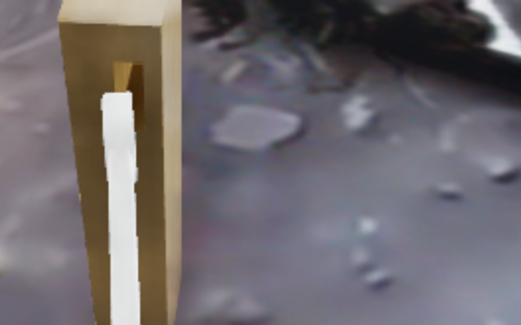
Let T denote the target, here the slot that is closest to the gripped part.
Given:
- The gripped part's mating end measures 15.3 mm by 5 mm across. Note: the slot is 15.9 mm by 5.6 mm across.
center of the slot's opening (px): x=129, y=97
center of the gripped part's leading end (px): x=119, y=110
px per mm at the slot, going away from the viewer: 4.2
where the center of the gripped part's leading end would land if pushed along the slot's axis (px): x=128, y=70
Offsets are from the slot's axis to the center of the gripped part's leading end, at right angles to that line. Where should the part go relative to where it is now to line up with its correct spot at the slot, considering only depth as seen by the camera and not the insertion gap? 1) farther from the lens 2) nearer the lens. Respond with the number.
1
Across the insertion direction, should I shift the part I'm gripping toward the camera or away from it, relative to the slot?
I should shift it away from the camera.
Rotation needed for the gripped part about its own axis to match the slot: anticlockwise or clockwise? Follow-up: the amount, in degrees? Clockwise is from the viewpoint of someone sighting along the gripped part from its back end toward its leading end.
clockwise, 1 degree
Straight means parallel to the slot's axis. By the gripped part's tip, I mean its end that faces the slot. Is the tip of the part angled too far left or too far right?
Too far left
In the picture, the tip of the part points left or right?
left
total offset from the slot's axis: 6 mm
